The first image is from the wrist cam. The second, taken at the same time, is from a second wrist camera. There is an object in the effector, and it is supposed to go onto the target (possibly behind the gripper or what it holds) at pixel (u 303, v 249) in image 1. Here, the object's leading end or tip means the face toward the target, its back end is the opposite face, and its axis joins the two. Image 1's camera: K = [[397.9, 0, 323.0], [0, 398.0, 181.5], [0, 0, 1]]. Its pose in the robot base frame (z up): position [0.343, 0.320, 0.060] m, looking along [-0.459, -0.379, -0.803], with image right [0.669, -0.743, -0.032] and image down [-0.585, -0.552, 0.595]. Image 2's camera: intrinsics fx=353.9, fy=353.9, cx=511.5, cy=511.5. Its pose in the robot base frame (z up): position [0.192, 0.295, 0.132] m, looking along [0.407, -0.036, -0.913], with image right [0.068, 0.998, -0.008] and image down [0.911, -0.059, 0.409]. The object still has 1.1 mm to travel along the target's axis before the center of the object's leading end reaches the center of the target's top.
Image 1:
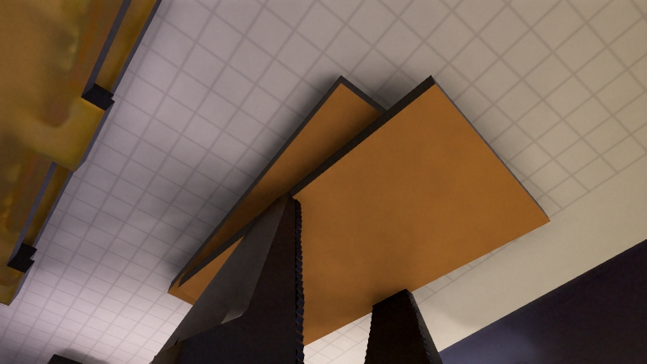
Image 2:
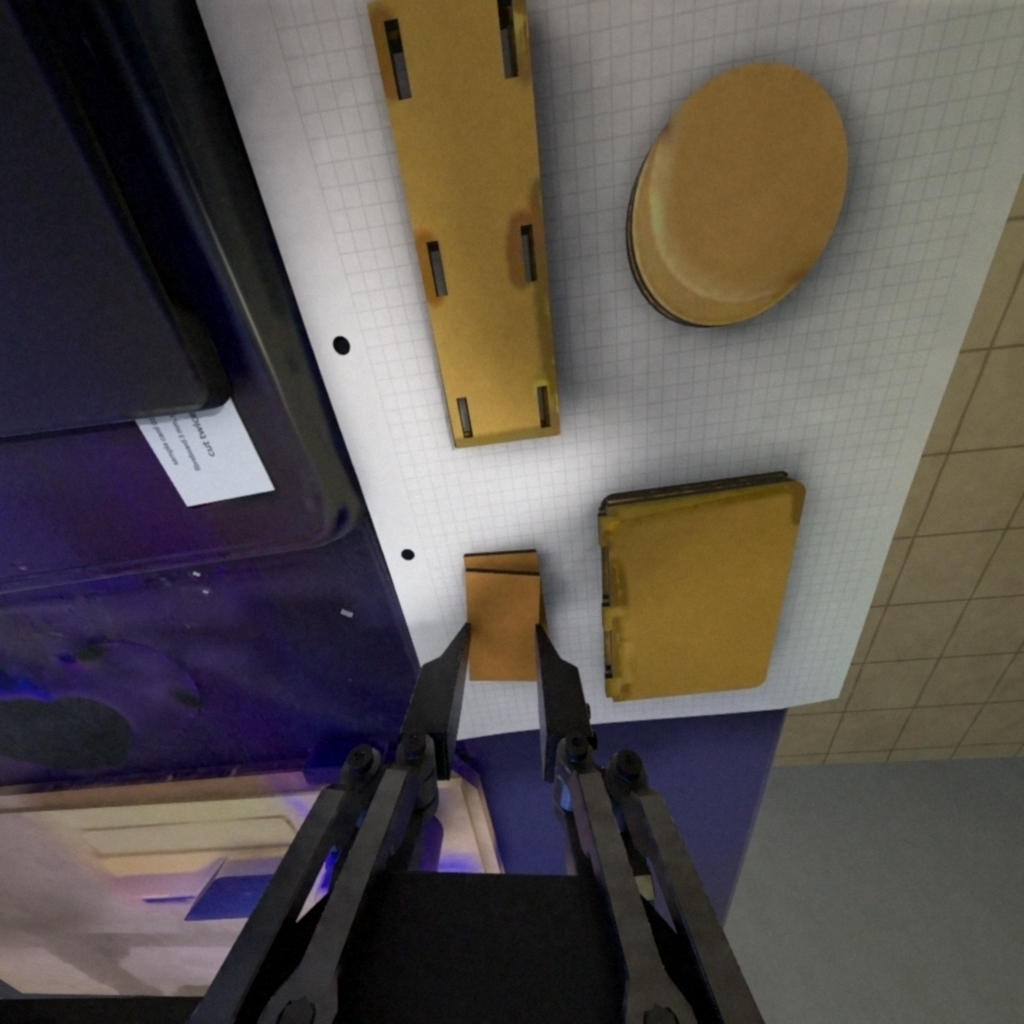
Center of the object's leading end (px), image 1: (341, 244)
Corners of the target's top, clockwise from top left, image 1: (345, 78), (490, 196), (280, 347), (156, 291)
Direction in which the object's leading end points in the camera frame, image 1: [0.02, -0.59, 0.80]
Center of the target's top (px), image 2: (511, 613)
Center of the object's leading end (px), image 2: (504, 627)
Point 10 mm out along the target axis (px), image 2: (510, 629)
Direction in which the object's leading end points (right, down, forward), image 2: [0.01, -0.41, 0.91]
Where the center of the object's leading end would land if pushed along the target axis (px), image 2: (504, 625)
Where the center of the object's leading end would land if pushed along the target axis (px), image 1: (341, 240)
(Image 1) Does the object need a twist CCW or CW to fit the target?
It needs an 8° twist CCW.
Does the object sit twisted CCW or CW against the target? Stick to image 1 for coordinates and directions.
It sits twisted 8° CW.
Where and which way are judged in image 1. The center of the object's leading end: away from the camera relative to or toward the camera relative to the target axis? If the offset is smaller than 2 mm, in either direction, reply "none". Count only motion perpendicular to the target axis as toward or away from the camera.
Toward
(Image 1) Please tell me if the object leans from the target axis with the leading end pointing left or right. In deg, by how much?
0 degrees
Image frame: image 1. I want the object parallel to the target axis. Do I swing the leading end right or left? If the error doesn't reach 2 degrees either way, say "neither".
neither
